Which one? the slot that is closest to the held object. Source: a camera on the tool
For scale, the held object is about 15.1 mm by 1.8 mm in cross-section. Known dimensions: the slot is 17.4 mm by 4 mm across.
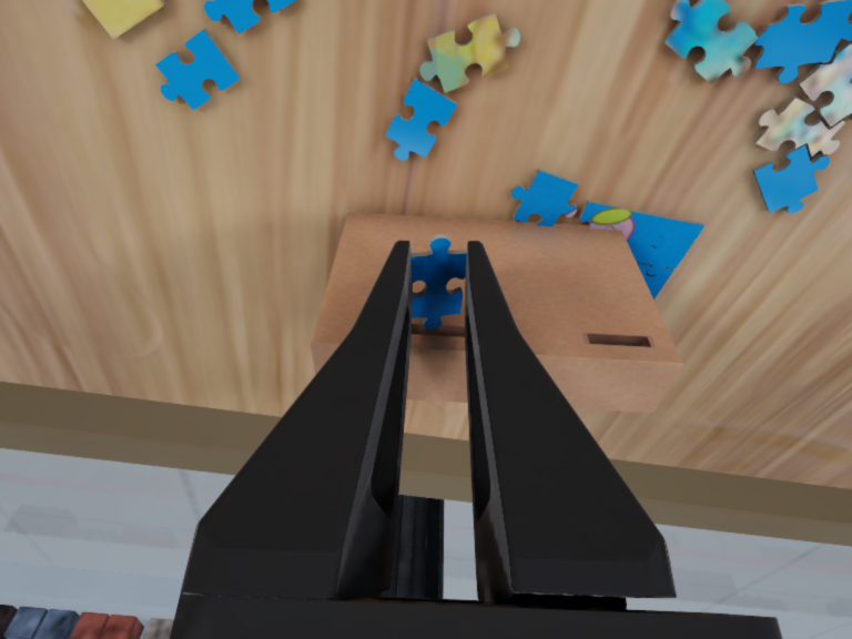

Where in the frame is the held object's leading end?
(431, 327)

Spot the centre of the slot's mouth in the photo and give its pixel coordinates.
(441, 330)

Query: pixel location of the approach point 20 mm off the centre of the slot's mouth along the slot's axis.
(446, 274)

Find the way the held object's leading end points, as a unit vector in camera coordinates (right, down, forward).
[-0.06, 0.74, 0.67]

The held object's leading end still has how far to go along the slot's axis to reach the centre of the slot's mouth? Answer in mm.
1.1 mm

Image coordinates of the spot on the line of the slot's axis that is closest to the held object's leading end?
(441, 327)

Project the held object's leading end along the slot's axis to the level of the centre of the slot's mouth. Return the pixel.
(431, 330)

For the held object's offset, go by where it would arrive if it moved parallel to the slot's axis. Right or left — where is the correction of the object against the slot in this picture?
Right

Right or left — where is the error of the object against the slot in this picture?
Left

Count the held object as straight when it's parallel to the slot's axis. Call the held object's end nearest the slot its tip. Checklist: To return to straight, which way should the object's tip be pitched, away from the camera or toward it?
The tip should be pitched 2° away from the camera.

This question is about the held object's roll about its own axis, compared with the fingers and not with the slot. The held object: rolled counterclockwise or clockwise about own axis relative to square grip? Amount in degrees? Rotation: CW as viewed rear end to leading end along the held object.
counterclockwise, 14°

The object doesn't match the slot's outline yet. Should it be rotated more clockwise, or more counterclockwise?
It should be rotated more clockwise.

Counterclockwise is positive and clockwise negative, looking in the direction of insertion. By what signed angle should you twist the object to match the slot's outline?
-13°

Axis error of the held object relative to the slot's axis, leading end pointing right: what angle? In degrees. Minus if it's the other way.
-1
